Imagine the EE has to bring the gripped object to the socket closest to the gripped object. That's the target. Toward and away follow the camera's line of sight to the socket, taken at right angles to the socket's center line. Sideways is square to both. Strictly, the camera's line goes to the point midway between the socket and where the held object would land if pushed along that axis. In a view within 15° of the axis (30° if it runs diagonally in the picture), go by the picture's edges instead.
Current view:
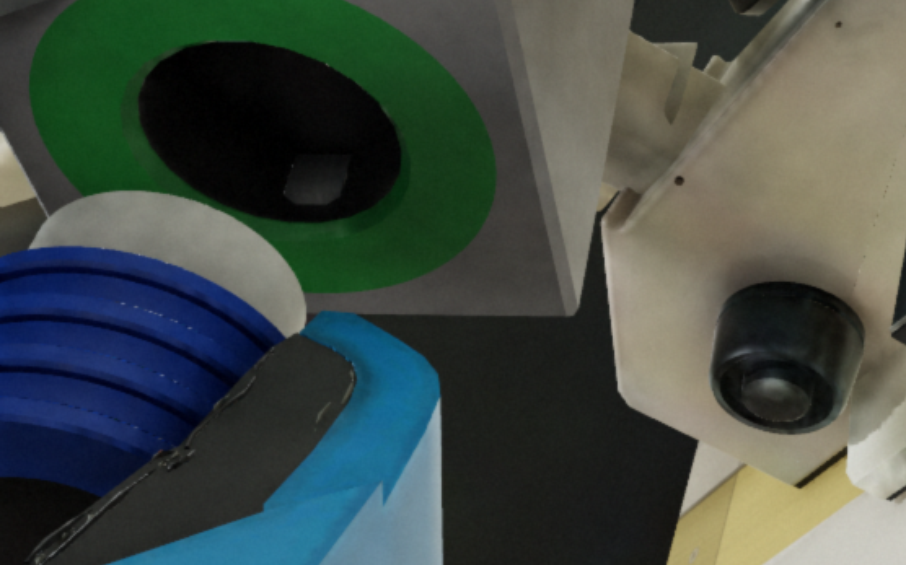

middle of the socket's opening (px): (266, 145)
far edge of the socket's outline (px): (235, 225)
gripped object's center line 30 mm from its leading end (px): (83, 482)
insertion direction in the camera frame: [0.03, -0.73, 0.68]
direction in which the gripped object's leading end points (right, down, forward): [0.03, -0.67, 0.74]
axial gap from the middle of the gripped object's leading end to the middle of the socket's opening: 21 mm
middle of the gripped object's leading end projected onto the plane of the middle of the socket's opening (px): (221, 158)
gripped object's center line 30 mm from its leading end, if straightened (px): (91, 497)
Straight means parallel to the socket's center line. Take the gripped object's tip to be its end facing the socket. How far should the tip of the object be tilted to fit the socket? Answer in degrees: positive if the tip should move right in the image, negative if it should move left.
-3°
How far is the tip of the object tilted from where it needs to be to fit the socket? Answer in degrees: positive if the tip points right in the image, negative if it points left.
+3°
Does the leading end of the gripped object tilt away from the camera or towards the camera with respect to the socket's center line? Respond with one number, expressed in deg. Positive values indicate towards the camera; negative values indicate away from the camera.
-5
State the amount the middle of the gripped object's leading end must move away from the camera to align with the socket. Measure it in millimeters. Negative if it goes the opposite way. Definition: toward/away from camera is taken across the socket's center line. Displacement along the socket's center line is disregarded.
-5
